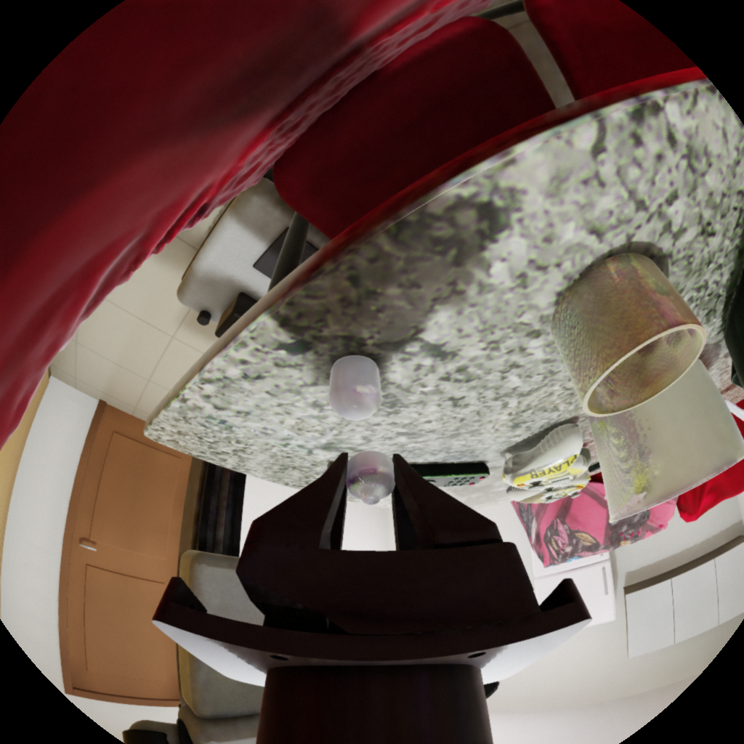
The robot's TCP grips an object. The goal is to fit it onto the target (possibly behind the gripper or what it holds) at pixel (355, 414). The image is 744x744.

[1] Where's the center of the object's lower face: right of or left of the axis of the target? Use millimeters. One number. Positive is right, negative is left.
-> +6.9

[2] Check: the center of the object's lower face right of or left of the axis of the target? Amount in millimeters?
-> 6.9 mm right

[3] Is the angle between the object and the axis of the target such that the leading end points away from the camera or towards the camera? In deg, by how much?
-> 27° away

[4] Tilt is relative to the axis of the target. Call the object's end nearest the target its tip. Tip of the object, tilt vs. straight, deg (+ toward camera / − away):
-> -27°

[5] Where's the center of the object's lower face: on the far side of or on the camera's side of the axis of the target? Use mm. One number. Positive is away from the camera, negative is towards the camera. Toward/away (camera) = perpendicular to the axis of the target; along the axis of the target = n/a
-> -5.1

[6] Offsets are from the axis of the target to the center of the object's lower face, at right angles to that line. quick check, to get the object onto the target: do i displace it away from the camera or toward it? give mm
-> away from the camera, 5.1 mm
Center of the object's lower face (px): (370, 466)
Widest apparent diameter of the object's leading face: 48 px
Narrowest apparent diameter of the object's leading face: 33 px
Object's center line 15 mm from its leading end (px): (370, 490)
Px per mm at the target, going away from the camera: 0.9
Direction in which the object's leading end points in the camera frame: [-0.02, -0.46, 0.89]
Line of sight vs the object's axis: 45°
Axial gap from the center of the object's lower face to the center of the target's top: 31.1 mm
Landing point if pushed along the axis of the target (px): (368, 410)
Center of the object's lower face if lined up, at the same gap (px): (356, 470)
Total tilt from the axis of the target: 27°
